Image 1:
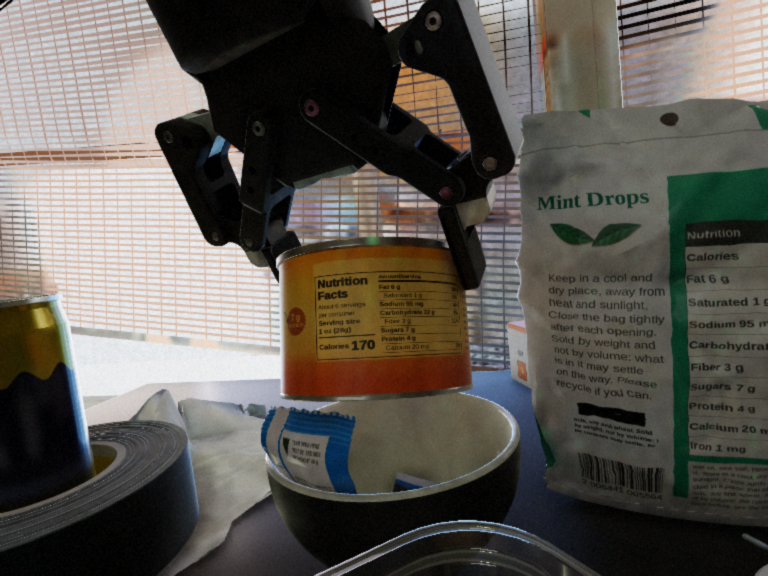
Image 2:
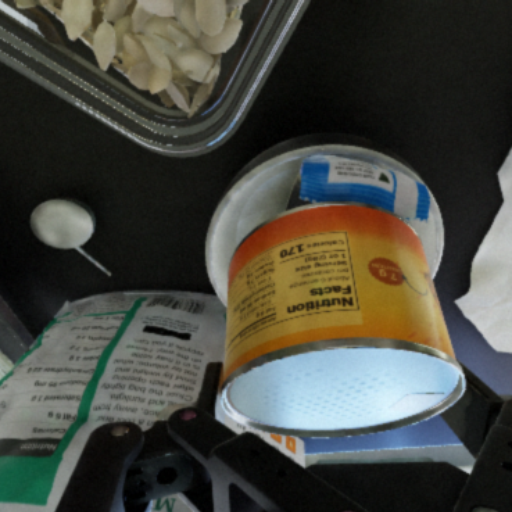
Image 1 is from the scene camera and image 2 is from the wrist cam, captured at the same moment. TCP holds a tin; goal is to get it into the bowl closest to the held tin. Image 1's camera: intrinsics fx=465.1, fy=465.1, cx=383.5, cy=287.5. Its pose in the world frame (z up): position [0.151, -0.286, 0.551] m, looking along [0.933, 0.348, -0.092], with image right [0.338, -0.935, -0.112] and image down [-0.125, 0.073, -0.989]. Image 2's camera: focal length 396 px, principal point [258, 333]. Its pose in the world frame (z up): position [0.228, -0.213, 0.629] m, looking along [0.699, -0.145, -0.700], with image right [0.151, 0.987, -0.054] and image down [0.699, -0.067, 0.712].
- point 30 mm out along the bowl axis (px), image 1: [384, 367]
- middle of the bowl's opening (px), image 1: [391, 429]
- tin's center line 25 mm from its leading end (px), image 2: [328, 324]
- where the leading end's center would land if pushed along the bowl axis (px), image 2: [320, 248]
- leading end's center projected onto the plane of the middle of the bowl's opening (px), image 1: [382, 439]
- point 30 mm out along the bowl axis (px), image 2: [324, 306]
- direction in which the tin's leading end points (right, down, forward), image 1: [0.05, 0.99, -0.14]

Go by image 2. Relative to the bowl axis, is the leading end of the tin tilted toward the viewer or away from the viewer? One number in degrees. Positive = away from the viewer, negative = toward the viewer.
-14

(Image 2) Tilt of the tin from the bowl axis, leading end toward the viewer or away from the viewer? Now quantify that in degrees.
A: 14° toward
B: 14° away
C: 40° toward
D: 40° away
A

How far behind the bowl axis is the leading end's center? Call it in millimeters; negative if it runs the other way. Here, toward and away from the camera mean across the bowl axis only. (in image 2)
-10.7
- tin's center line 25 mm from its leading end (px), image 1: [374, 334]
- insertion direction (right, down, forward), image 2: [0.05, -0.71, 0.70]
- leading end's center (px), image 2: [323, 276]
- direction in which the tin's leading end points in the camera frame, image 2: [0.00, -0.86, 0.52]
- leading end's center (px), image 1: [377, 391]
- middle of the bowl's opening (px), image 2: [320, 266]

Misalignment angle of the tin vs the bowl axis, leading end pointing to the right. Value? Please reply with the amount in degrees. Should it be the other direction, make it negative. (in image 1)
-4

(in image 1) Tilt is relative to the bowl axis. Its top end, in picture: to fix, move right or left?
left
